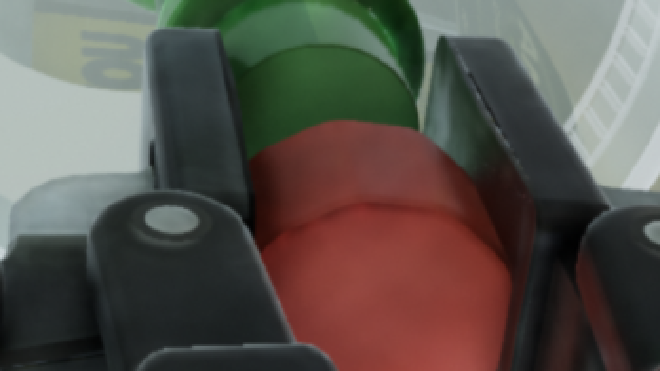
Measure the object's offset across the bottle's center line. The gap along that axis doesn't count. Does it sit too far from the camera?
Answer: Yes.

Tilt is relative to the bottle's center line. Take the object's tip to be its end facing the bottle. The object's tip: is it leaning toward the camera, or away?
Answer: away

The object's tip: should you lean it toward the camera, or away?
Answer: toward
